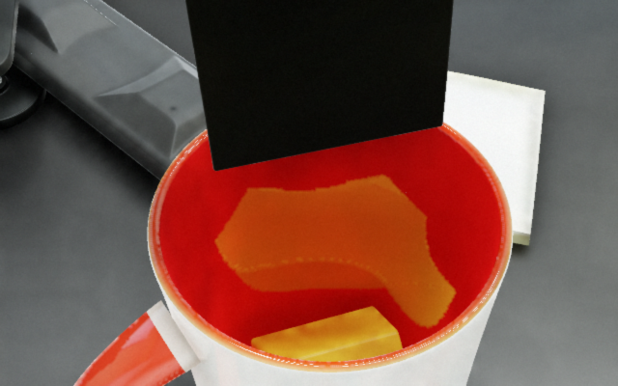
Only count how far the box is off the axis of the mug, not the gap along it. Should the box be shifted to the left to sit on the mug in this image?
No
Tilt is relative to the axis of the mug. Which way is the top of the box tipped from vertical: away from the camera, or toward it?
toward
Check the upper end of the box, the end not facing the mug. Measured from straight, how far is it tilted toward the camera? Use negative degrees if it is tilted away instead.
2°
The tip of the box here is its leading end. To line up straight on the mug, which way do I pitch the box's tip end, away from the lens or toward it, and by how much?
Toward the lens, 2°
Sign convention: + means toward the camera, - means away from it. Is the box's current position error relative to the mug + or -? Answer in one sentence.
The error is -.
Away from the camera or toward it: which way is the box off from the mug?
away
